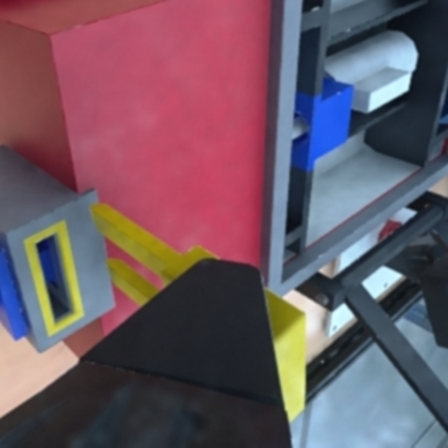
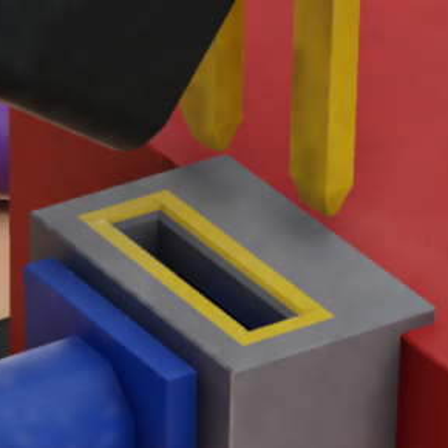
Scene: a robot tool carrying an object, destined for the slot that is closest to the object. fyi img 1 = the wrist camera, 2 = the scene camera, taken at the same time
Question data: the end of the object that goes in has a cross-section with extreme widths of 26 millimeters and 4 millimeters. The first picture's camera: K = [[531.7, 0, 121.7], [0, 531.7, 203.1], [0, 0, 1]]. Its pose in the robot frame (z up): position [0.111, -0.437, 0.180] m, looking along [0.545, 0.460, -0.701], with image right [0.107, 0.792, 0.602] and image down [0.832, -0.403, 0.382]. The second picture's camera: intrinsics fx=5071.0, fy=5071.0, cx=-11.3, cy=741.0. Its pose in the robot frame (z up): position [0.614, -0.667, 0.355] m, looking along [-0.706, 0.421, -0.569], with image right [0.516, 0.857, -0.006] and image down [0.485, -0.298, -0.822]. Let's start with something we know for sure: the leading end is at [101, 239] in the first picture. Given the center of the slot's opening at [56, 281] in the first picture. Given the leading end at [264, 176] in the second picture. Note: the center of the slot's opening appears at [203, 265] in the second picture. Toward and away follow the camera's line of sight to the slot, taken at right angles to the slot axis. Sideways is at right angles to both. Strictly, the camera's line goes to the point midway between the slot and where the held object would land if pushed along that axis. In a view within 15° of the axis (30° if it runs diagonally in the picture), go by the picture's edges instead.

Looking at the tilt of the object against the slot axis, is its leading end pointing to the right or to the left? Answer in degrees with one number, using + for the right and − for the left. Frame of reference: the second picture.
0
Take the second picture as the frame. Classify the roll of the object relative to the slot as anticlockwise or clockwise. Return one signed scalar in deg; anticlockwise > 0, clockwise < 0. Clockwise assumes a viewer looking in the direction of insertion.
7
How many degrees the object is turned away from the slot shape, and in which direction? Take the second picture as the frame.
7° counterclockwise
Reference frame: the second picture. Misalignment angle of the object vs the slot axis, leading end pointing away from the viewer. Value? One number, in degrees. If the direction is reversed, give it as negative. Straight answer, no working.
0
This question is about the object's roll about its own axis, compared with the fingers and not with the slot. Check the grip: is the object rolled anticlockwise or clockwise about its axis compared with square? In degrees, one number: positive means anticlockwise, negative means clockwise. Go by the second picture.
5
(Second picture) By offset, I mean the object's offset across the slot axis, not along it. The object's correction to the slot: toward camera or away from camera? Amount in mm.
Toward camera, 15 mm.
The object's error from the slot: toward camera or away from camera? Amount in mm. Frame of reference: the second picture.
Away from camera, 15 mm.
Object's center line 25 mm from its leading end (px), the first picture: [162, 285]
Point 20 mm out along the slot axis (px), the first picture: [99, 321]
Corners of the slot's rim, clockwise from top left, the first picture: [35, 244], [57, 233], [75, 313], [55, 325]
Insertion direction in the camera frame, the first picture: [-0.60, -0.38, 0.70]
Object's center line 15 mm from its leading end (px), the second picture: [267, 57]
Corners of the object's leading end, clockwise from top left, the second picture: [187, 139], [204, 132], [344, 214], [326, 221]
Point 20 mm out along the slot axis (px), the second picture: [207, 104]
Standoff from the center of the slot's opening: 3 mm
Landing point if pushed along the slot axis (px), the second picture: [263, 203]
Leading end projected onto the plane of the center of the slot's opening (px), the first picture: [93, 233]
